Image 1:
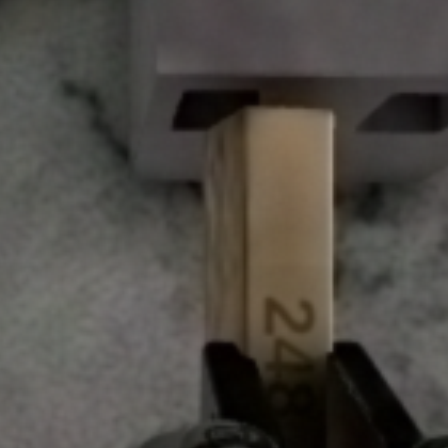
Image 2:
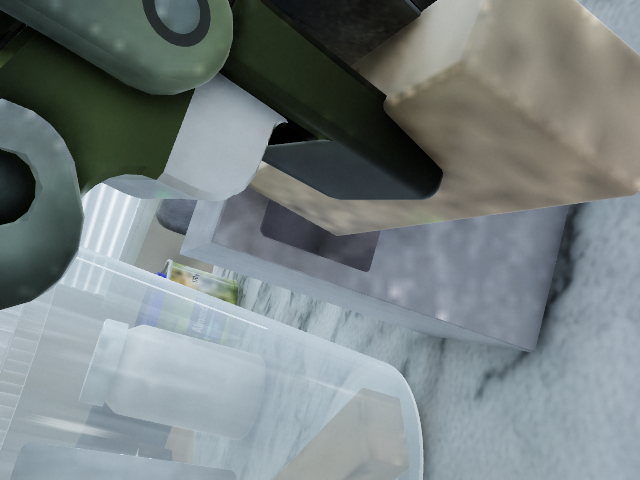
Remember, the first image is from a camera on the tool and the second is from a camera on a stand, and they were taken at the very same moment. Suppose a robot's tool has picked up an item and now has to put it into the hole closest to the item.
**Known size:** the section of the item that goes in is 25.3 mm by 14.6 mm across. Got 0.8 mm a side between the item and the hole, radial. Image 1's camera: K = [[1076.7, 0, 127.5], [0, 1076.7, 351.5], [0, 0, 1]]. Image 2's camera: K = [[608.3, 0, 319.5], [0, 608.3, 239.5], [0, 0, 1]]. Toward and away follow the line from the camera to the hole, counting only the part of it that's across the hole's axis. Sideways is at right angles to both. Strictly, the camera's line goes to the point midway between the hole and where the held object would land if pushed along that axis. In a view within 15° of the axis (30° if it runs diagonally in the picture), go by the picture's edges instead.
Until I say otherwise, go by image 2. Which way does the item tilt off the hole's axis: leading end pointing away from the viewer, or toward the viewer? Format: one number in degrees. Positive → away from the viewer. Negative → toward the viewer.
-3
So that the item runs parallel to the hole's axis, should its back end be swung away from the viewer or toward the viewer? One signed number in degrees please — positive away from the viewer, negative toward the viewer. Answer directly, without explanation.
-3
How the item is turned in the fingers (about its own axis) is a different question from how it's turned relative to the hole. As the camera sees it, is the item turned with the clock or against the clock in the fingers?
with
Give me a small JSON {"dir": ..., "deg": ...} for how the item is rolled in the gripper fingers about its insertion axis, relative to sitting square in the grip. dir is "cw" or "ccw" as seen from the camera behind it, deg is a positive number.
{"dir": "cw", "deg": 7}
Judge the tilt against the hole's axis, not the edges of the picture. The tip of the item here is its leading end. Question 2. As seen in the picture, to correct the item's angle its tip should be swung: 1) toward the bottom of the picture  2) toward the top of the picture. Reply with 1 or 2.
1
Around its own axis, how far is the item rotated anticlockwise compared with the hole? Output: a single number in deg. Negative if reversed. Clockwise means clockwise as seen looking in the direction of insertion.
-8
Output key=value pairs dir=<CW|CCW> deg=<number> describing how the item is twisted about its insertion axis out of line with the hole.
dir=CW deg=8
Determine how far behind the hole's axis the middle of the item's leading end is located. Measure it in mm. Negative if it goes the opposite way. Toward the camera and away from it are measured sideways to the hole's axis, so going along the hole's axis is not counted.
-2.9
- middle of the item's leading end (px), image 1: (264, 120)
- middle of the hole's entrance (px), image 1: (224, 112)
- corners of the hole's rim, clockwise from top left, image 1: (183, 89), (287, 91), (258, 131), (169, 130)
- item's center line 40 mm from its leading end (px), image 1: (261, 369)
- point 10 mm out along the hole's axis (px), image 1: (224, 171)
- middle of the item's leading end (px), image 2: (303, 181)
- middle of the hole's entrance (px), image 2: (325, 219)
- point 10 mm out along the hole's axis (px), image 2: (342, 214)
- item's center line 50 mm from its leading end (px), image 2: (438, 135)
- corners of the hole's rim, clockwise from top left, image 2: (280, 163), (388, 205), (368, 273), (257, 234)
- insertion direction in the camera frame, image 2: [-0.33, 0.06, 0.94]
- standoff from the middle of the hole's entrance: 3.4 mm
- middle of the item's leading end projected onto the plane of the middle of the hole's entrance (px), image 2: (298, 183)
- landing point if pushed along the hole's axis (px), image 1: (264, 99)
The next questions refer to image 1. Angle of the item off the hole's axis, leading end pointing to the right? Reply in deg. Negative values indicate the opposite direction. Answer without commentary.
+1
